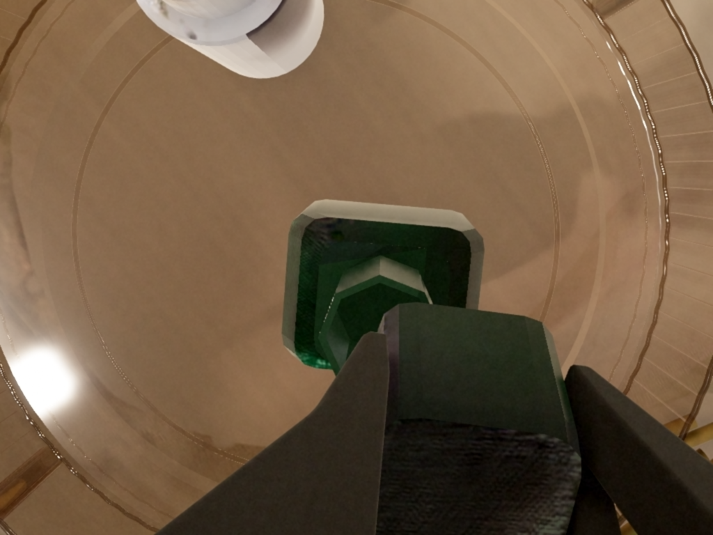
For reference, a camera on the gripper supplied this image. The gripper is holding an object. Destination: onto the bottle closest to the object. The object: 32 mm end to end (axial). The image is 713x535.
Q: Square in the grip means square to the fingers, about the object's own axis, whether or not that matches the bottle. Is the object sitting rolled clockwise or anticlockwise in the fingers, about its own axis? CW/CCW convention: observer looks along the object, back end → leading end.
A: Anticlockwise
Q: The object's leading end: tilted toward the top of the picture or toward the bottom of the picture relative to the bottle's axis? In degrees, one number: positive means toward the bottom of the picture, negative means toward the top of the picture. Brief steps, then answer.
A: Leading end at (457, 382)
30 mm back along its center line: (466, 495)
If it were straight, that would be at (478, 446)
The difference has a component of 52.1 px toward the bottom of the picture
At about 6.9 px/mm, that's 52.1 / 6.9 = 7.6 mm
Its back end leans asin(7.6 / 30) = 15° that way, so its leading end points toward the top of the picture
Final answer: -15
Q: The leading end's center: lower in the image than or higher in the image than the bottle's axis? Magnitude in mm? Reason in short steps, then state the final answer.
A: Leading end at (457, 382), bottle at (380, 336)
Gap along the axis ≈ 11.8 mm
Pushed straight on, it lands at (451, 364)
Its miss has a component of 26.5 px toward the bottom of the picture
Scale that way ≈ 5.09 px/mm
Offset = 26.5 / 5.09 = 5.2 mm
Final answer: Lower, 5.2 mm
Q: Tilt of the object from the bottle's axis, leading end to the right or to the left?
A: Right
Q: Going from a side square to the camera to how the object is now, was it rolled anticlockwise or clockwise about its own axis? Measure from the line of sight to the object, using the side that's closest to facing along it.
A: Clockwise
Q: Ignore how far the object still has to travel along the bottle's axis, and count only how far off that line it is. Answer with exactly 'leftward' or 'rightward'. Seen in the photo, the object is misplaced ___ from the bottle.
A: rightward
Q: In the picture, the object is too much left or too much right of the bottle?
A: Too much right
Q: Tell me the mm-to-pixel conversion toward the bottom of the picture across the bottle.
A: 5.1
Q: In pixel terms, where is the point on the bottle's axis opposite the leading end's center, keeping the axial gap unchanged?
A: (380, 352)
